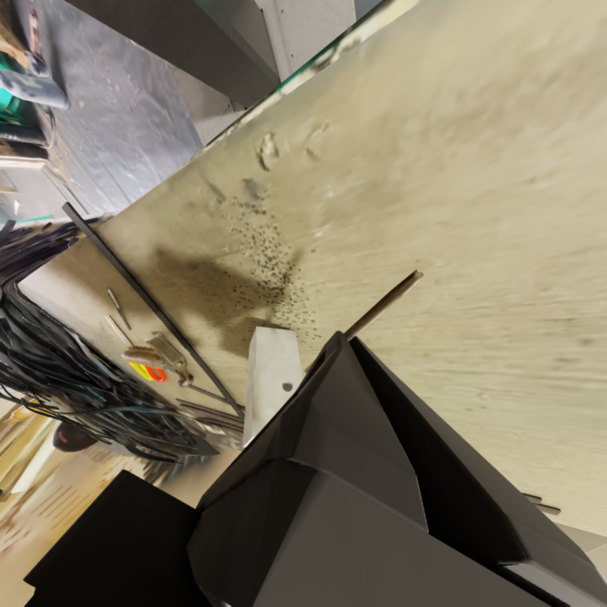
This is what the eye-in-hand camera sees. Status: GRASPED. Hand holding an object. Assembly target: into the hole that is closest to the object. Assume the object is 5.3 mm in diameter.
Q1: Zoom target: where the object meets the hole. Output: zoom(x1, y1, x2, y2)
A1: zoom(250, 330, 350, 430)
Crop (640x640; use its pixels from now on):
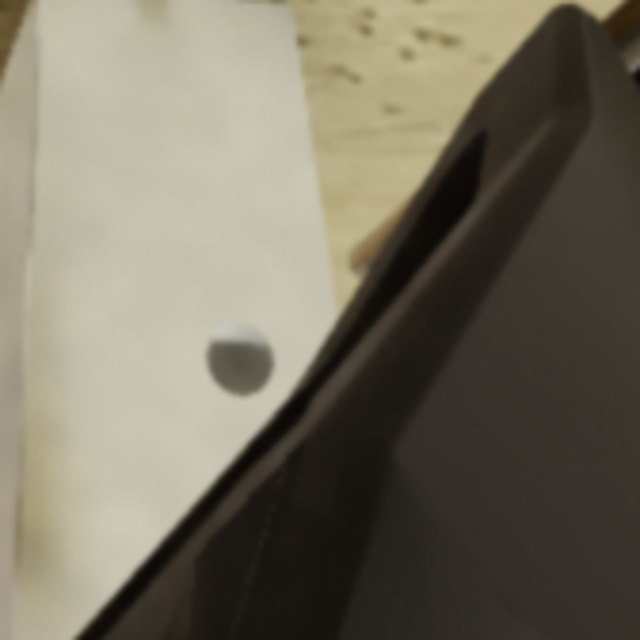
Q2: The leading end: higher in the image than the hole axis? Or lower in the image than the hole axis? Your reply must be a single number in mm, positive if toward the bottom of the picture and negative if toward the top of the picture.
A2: 1.3
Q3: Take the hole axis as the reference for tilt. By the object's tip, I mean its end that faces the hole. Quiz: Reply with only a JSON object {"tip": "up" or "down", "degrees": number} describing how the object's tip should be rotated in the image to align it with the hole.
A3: {"tip": "down", "degrees": 3}
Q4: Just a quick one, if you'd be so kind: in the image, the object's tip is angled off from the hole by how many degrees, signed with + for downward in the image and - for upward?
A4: -3°
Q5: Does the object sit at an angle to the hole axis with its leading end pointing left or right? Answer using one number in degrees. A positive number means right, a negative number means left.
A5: -3
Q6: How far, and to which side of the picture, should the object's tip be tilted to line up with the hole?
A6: 3° to the right
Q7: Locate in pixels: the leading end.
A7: x=366, y=266
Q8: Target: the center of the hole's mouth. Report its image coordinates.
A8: x=240, y=358
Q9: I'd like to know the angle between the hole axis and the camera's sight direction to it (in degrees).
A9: 28 degrees
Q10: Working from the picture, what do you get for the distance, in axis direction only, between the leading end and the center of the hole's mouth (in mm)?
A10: 31.5 mm
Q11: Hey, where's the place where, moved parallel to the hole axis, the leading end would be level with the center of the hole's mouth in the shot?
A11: x=270, y=374
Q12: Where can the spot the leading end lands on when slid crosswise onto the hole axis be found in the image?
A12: x=331, y=247
